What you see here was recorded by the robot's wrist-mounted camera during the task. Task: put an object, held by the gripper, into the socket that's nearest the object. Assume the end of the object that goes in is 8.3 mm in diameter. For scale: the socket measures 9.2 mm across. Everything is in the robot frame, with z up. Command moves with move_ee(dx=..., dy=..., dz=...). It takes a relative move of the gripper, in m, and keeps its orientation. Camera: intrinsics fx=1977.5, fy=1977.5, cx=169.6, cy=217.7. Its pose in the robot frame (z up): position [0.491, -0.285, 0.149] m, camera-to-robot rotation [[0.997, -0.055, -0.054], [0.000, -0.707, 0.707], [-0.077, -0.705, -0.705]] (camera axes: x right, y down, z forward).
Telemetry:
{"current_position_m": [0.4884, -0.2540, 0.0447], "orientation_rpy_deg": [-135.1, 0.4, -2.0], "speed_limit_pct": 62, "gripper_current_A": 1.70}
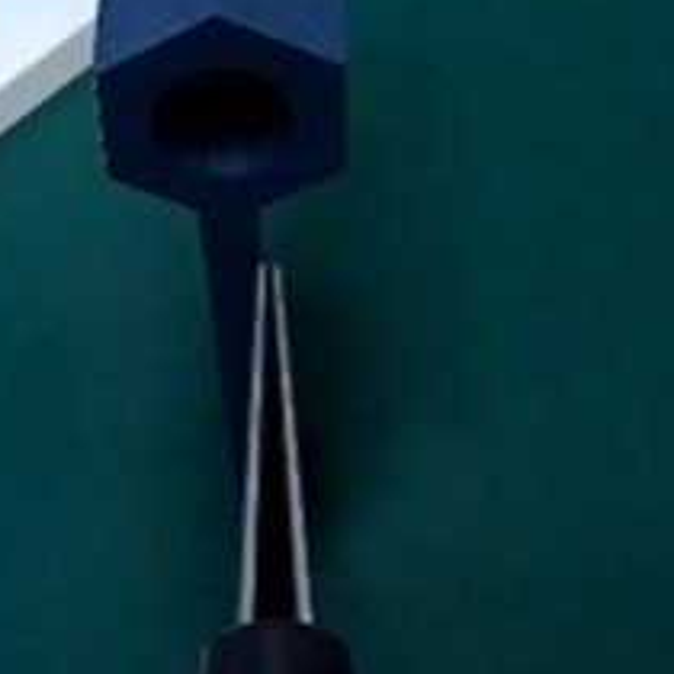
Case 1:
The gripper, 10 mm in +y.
move_ee(dx=0.0000, dy=0.0100, dz=0.0000)
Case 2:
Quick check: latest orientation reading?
[-135.1, 0.4, -2.0]
